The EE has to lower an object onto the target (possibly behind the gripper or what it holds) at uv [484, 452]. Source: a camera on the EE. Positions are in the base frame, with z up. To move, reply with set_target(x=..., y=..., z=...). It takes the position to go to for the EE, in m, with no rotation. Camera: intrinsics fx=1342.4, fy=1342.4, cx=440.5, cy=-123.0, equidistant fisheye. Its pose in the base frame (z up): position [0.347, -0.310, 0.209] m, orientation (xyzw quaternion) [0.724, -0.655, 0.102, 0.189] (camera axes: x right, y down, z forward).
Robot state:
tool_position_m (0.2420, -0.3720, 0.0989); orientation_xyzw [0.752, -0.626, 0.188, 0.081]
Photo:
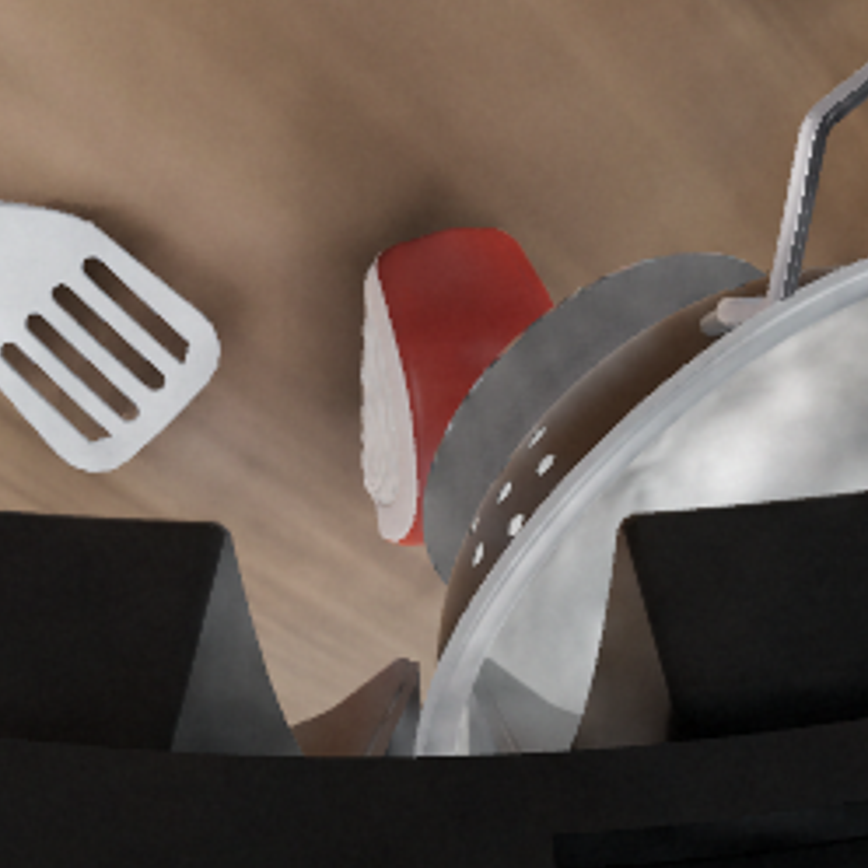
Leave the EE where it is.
set_target(x=0.2420, y=-0.3720, z=0.0989)
